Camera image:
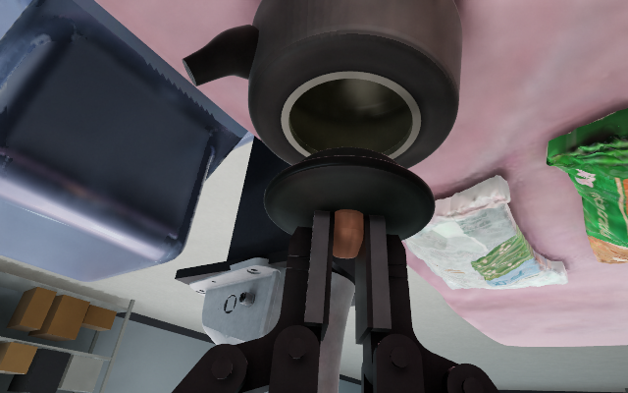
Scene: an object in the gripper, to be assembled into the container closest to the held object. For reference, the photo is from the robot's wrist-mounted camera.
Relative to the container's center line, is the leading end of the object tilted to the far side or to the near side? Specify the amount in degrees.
0.0°
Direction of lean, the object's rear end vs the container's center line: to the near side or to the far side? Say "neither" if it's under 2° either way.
neither
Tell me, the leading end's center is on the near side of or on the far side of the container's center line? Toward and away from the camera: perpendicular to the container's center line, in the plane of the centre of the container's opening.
Near side
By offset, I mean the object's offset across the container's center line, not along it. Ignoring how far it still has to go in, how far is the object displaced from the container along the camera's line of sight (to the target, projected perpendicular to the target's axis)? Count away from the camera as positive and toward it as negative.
-3 mm
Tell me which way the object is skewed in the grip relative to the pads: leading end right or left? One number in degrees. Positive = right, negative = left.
0.8
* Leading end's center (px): (348, 182)
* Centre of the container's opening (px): (349, 127)
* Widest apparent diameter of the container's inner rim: 124 px
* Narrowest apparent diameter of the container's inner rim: 86 px
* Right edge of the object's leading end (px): (405, 184)
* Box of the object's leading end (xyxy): [292, 146, 405, 210]
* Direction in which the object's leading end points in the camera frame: [0.08, -0.85, 0.53]
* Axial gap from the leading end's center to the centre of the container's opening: 30 mm
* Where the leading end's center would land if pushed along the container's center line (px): (351, 123)
